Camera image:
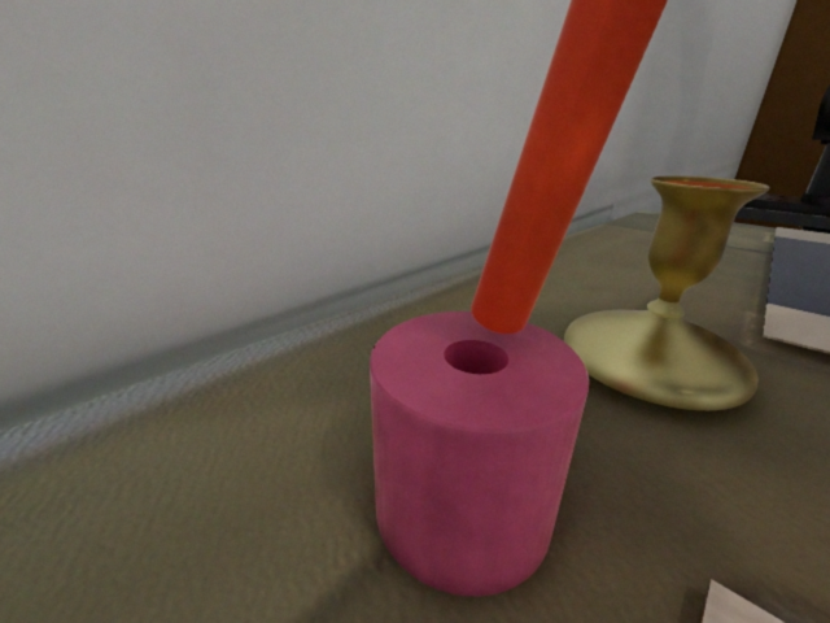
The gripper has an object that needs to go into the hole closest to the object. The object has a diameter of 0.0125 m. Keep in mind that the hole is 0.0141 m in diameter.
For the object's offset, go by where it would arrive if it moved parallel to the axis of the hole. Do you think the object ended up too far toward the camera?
No

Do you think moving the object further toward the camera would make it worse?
No

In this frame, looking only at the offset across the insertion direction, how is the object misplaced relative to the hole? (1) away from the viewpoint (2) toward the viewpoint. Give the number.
1

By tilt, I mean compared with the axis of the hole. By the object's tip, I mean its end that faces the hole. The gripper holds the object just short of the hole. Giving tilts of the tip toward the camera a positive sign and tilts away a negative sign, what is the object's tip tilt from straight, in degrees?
-9.1°

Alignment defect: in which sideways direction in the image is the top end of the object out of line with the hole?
Right

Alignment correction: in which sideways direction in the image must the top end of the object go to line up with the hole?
Left

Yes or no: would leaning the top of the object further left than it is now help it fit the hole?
yes

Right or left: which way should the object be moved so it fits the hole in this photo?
left

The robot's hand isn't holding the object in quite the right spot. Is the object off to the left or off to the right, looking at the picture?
It's off to the right.
